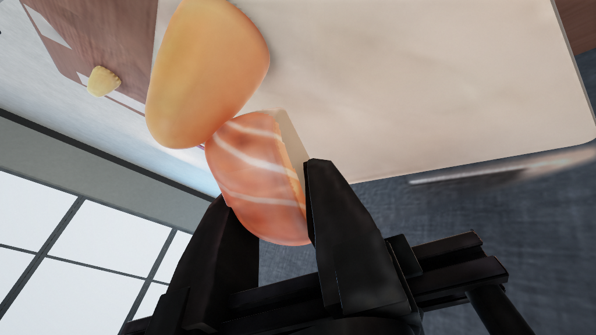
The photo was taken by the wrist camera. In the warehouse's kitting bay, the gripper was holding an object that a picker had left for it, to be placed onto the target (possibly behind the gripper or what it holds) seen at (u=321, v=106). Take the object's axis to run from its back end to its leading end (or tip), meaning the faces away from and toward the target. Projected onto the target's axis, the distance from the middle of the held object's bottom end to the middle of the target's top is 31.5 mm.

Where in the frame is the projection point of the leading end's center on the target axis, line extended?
(302, 165)

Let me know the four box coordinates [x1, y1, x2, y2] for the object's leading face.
[217, 99, 331, 208]

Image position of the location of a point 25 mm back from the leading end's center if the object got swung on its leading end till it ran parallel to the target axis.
(259, 220)

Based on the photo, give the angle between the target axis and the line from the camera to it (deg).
51°

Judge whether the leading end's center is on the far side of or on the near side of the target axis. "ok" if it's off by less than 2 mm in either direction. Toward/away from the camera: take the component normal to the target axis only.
far side

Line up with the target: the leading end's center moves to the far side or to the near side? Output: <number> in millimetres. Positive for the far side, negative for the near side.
-6

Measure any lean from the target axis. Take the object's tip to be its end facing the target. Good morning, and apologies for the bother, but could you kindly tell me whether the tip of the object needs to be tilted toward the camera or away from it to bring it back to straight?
Toward

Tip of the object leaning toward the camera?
No

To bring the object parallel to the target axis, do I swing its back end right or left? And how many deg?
left, 2°

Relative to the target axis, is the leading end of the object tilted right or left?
left

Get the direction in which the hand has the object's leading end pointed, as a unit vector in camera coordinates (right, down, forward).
[0.17, -0.64, 0.75]

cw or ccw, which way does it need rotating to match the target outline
ccw

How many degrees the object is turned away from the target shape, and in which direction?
24° clockwise

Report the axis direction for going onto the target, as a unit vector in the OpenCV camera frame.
[0.28, -0.87, 0.40]

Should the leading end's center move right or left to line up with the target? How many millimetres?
right, 9 mm

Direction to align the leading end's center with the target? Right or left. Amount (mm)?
right, 9 mm

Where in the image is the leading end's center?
(279, 164)

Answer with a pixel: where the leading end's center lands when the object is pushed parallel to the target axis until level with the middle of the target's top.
(300, 108)

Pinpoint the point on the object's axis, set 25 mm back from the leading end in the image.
(263, 209)
